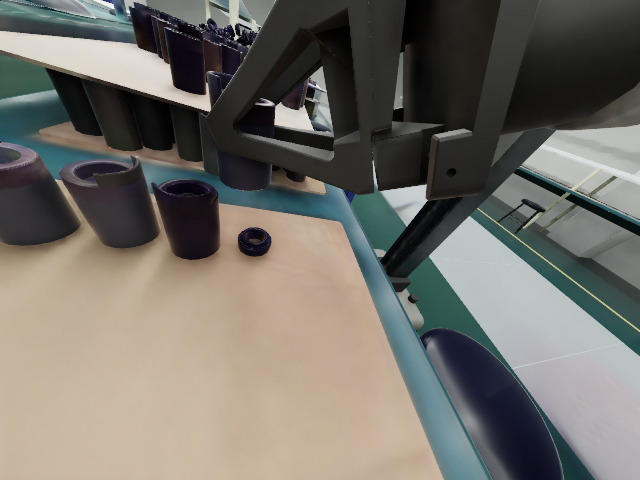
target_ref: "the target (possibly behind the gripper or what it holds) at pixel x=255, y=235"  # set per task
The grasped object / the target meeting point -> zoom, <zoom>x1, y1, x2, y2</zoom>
<zoom>140, 60, 370, 290</zoom>
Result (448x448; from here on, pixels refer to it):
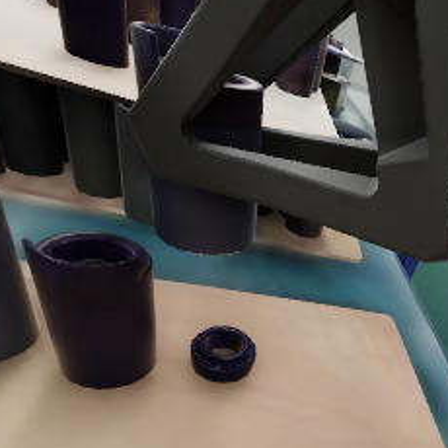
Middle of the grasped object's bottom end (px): (207, 233)
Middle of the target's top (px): (225, 341)
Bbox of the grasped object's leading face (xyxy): [154, 213, 255, 256]
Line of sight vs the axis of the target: 47°
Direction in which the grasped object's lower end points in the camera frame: [-0.22, 0.74, 0.63]
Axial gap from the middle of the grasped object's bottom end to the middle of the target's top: 41.0 mm
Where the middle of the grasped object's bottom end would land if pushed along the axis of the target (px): (201, 327)

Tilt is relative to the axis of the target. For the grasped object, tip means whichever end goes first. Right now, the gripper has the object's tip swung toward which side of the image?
Right

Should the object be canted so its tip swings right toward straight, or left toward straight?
Left

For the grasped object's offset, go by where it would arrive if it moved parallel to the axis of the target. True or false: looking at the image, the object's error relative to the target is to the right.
False

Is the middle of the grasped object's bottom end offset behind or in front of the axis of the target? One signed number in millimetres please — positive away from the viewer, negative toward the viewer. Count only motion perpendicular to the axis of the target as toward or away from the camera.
6.9

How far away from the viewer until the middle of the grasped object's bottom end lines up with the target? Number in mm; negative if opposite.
-6.9
